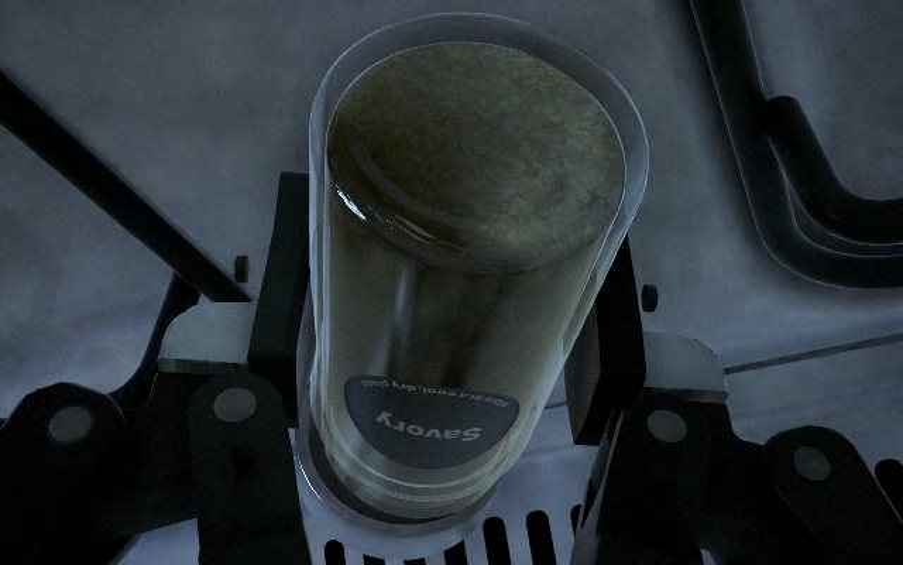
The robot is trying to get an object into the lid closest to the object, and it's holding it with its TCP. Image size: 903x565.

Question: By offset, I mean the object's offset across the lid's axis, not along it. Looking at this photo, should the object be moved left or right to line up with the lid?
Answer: It should be moved left.
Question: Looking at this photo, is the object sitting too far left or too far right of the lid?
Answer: It's sitting too far right.
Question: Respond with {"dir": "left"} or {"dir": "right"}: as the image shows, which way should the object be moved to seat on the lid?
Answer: {"dir": "left"}
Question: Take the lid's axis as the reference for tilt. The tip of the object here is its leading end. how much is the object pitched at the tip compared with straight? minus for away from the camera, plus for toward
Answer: -2.4°
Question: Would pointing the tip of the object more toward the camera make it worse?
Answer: No
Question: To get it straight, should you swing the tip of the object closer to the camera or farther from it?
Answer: closer
